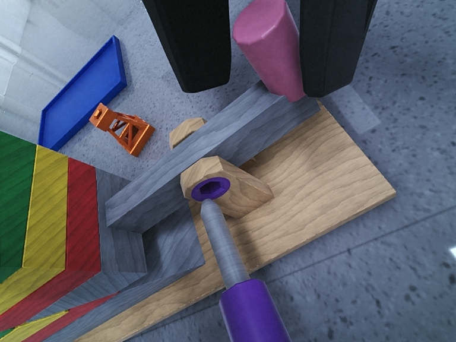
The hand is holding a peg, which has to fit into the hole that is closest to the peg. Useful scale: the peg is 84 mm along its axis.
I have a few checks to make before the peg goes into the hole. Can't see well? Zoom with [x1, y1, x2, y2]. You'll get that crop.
[130, 170, 260, 300]
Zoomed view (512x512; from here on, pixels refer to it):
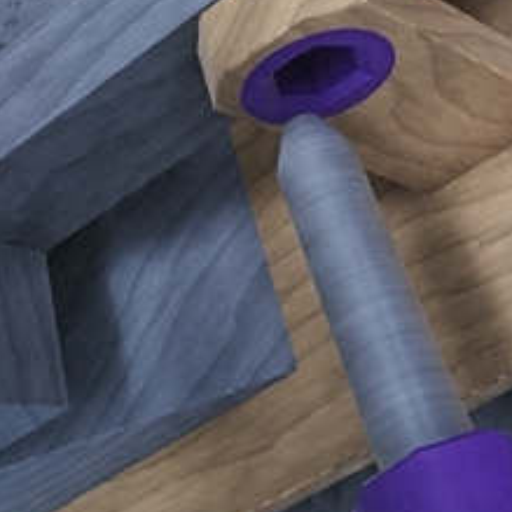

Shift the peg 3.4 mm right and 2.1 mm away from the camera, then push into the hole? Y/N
No. Swing the peg's rear end 2.1° left and 8.8° away from the camera, pivoting on its leading end. Then make that move, and slide it straight in.

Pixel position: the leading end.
[301, 126]

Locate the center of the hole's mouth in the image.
[319, 76]

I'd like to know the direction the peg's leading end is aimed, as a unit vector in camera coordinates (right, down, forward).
[-0.34, -0.66, 0.67]

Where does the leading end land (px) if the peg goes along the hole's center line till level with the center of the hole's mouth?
[285, 77]

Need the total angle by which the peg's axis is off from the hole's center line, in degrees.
9.0°
